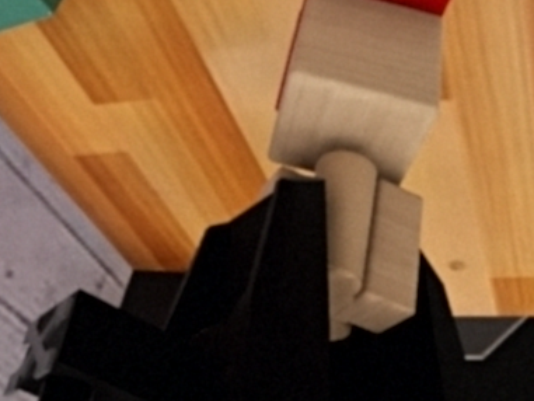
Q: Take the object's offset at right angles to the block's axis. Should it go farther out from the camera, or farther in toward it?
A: Farther in toward the camera, 13.1 mm.
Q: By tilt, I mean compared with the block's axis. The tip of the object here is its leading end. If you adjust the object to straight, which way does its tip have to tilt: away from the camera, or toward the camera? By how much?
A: Away from the camera, 2 degrees
